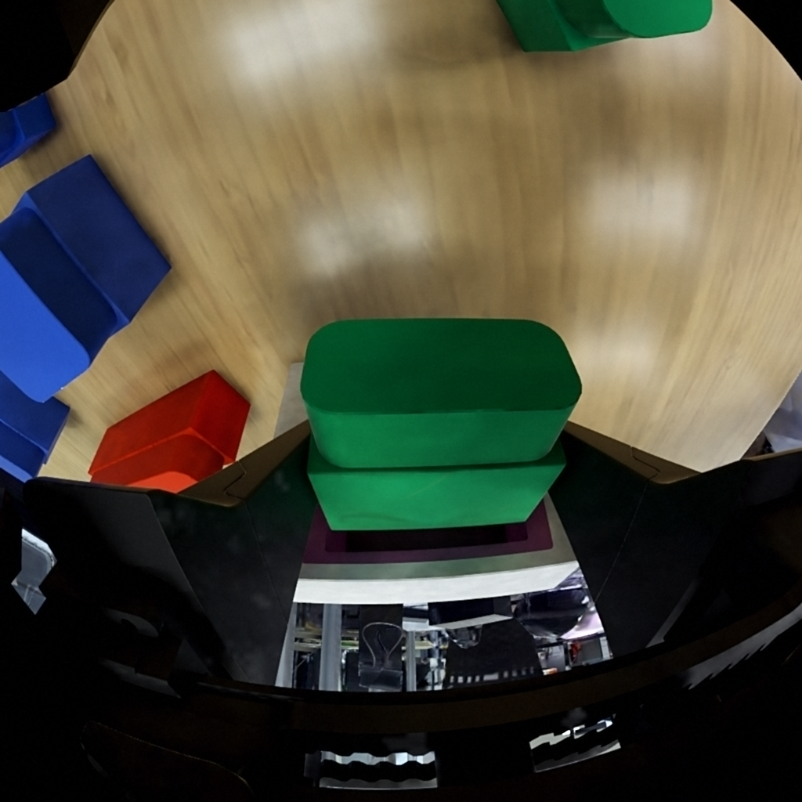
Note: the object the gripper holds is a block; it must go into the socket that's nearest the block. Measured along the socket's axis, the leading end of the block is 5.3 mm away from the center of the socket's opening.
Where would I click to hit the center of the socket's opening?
(424, 501)

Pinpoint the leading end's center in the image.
(427, 484)

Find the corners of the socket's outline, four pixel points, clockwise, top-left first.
(331, 462), (511, 451), (528, 540), (324, 552)

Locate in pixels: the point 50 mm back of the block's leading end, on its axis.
(441, 384)

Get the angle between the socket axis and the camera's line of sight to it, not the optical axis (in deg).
26 deg

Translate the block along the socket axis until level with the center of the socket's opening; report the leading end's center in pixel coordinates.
(427, 491)

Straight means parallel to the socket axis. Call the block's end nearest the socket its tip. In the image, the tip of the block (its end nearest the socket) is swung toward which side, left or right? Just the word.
left

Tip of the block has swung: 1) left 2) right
1

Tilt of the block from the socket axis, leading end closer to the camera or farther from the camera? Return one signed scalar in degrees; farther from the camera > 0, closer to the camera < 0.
2

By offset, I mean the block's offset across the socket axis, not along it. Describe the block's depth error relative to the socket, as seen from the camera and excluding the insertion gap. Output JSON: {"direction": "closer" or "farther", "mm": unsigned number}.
{"direction": "farther", "mm": 3.6}

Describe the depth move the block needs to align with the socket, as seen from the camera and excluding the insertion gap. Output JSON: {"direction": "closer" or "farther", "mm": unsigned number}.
{"direction": "closer", "mm": 3.6}

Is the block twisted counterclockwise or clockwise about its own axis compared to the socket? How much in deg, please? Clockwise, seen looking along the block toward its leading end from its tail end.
counterclockwise, 1 deg

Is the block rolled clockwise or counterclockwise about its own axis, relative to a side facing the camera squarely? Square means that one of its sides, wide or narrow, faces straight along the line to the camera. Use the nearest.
counterclockwise
